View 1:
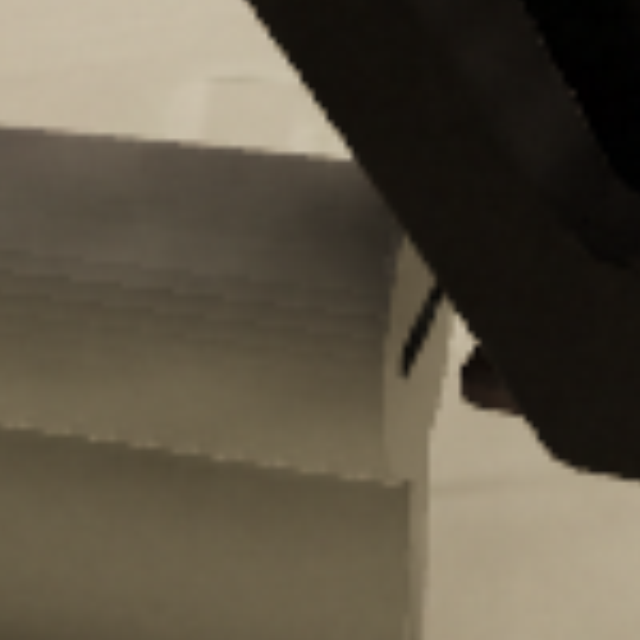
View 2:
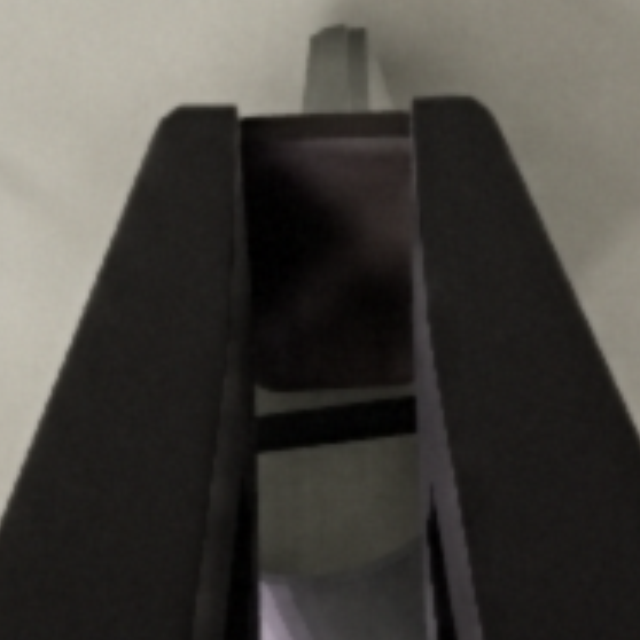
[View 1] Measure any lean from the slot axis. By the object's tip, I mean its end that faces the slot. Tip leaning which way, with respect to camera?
Away from the camera.
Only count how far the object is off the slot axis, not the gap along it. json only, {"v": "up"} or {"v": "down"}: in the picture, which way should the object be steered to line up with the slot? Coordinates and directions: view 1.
{"v": "up"}
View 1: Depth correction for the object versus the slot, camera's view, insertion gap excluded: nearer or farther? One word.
farther
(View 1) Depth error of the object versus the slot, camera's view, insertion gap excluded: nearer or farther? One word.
nearer
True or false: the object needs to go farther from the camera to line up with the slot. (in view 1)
True
